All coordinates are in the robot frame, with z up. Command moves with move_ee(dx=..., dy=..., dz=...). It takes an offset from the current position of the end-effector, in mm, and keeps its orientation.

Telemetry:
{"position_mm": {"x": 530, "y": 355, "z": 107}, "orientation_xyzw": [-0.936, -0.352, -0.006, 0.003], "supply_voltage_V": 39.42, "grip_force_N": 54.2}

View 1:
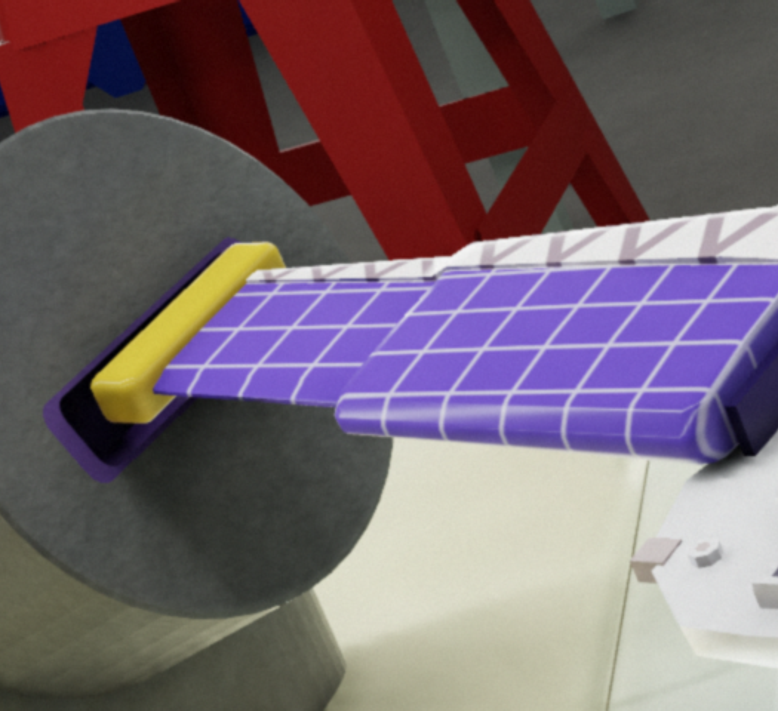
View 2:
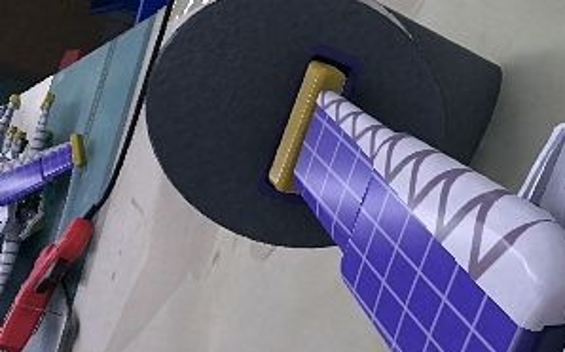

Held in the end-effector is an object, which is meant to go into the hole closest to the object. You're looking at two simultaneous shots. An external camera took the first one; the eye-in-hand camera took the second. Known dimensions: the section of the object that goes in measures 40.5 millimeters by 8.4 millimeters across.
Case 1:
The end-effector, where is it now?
{"x": 530, "y": 355, "z": 107}
